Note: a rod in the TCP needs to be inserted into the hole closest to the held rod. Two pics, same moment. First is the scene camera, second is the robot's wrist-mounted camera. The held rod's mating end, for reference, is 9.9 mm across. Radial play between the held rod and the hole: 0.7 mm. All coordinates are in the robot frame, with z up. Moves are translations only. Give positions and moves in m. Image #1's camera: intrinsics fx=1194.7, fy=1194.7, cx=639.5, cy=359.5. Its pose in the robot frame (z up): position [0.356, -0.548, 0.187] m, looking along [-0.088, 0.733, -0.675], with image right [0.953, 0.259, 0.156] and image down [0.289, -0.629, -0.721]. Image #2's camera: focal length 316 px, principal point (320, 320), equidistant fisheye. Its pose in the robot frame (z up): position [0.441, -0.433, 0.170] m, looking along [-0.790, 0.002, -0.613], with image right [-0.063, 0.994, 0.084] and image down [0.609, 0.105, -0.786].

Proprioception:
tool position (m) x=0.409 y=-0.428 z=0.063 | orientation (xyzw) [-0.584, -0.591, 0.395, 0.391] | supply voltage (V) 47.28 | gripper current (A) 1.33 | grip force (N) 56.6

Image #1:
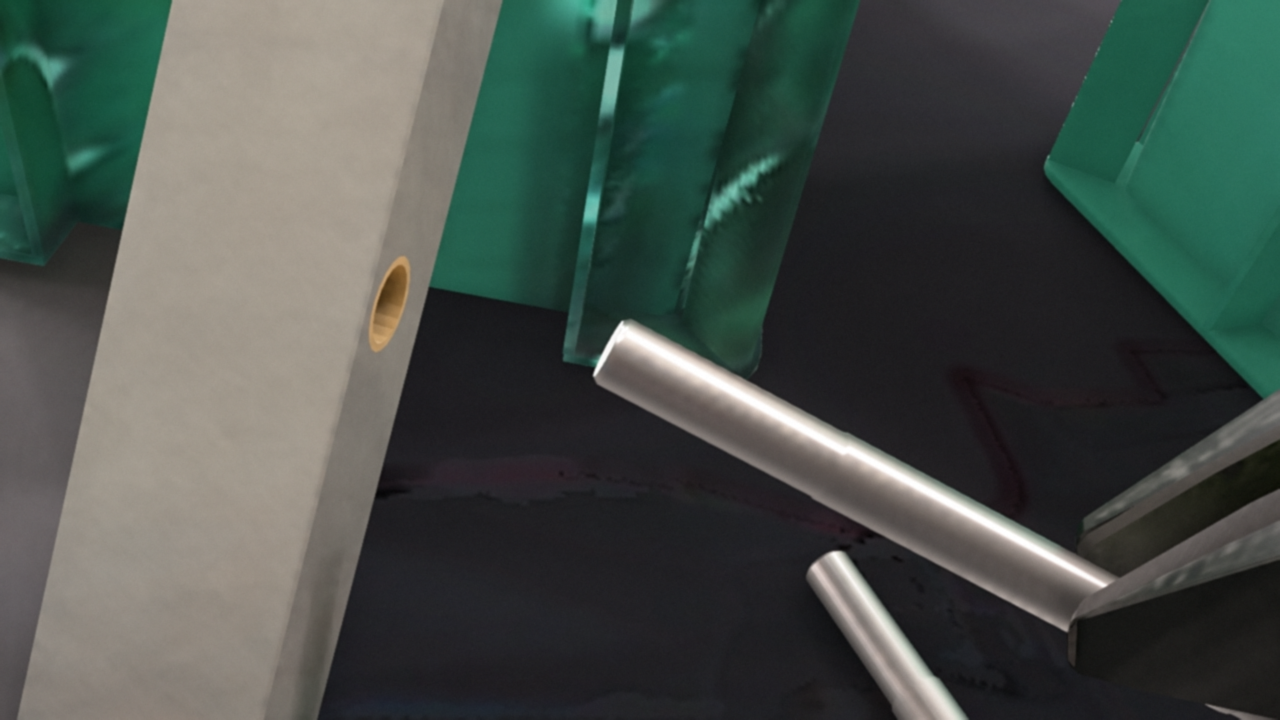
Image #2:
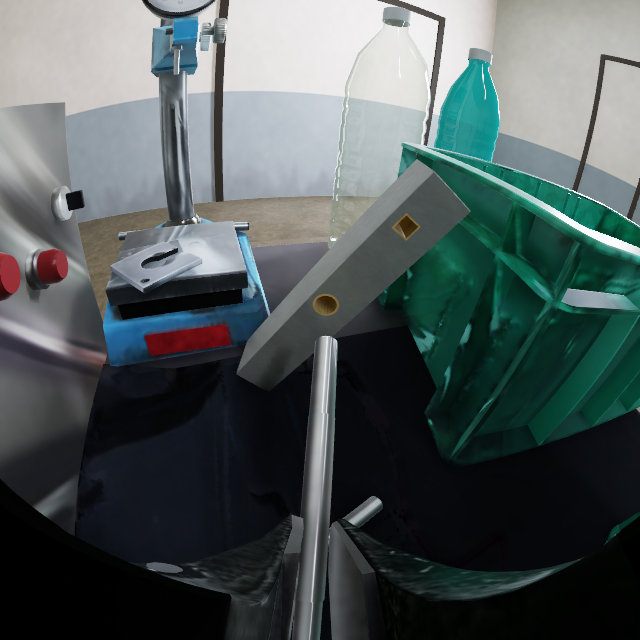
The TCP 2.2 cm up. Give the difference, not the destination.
x=0.000 y=0.000 z=0.022

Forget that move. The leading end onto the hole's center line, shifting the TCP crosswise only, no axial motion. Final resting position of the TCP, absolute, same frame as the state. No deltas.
x=0.409 y=-0.430 z=0.061
